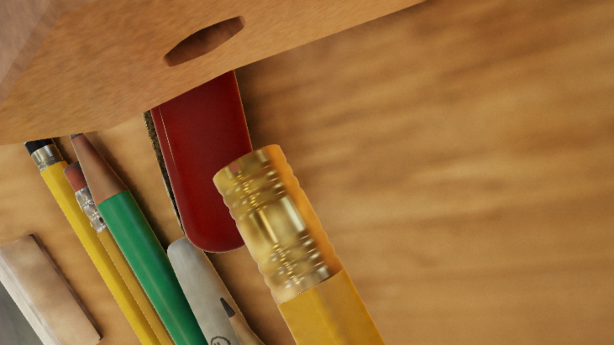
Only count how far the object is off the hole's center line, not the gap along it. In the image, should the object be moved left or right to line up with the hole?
Right
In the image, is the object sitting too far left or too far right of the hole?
Left
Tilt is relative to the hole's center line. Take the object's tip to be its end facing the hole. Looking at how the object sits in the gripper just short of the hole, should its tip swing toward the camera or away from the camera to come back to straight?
Its tip should swing 11° toward the camera.
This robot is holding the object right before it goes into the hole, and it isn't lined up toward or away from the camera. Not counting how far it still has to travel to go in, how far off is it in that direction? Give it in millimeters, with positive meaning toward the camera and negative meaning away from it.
-4.7 mm
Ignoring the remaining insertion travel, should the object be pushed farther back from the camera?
No.
